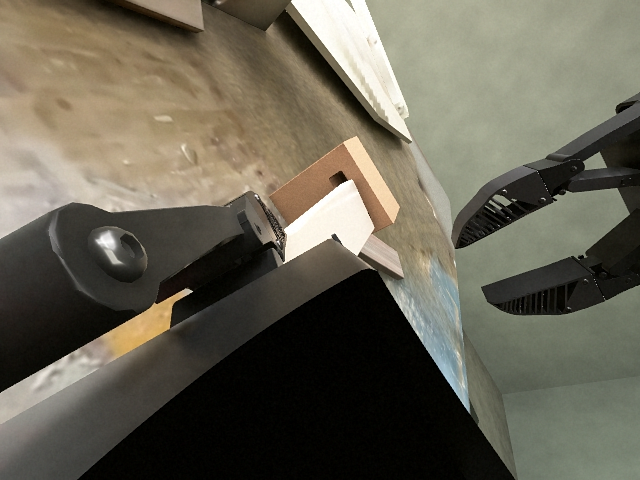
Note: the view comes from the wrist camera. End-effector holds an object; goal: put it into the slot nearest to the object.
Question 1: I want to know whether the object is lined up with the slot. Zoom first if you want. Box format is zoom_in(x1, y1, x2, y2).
zoom_in(290, 150, 420, 280)
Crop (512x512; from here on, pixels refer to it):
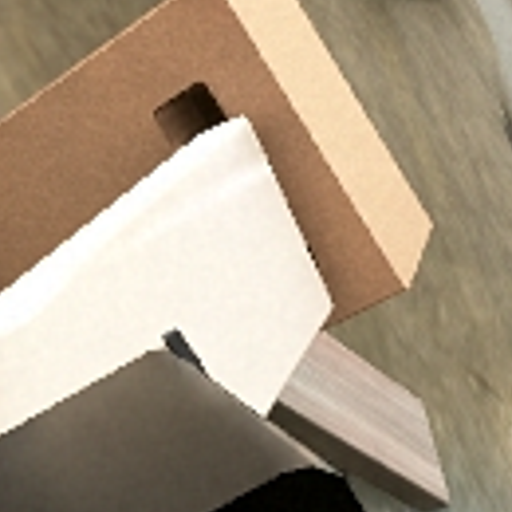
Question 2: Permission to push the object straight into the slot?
Not yet. Swing the object's tail end 3° right, pivoting on its leading end. Roll it 8° counterclockwise, as seen from its tail end. Shift the object 8.0 mm left and 5.7 mm up in the image. Then guide it straight in.
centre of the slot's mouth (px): [236, 191]
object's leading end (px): [267, 223]
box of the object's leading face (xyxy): [197, 114, 335, 326]
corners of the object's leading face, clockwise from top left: [197, 135], [246, 114], [335, 310], [286, 326]
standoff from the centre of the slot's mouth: 3.0 mm
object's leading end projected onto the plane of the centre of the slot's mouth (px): [270, 219]
